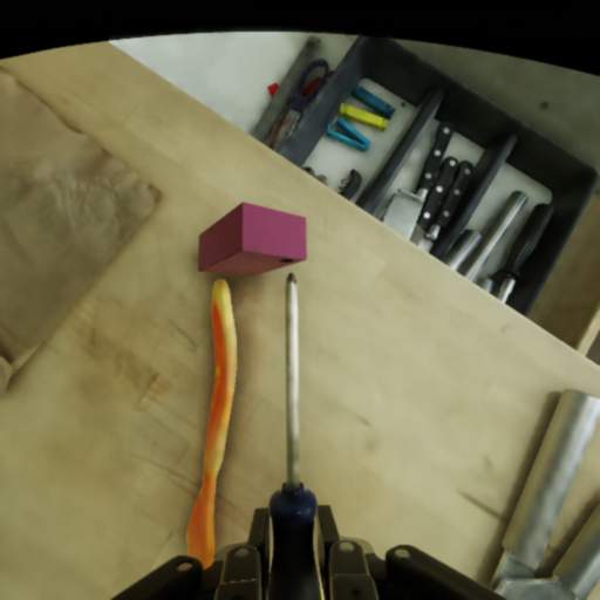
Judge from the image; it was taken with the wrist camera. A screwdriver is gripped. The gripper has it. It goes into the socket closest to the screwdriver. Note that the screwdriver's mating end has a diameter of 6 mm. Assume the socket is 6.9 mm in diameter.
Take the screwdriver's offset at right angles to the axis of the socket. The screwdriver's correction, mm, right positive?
-2.1 mm
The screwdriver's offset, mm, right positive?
2.1 mm
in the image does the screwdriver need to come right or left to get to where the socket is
left
